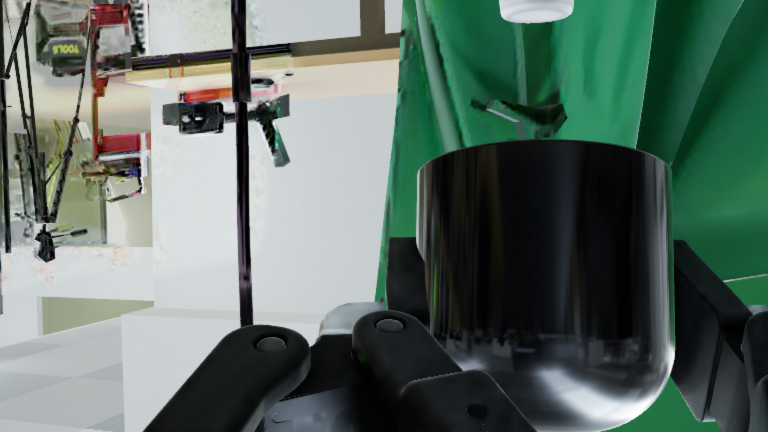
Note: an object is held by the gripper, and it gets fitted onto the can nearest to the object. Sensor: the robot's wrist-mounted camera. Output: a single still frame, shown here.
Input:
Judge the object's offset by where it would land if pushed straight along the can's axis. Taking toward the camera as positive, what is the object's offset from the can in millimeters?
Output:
3 mm
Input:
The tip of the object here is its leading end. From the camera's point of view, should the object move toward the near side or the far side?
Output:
Toward the far side.
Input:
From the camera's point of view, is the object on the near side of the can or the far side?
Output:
The near side.
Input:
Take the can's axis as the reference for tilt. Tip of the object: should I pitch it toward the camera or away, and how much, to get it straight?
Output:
Toward, 15°
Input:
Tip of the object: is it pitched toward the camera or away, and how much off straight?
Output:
Away, 15°
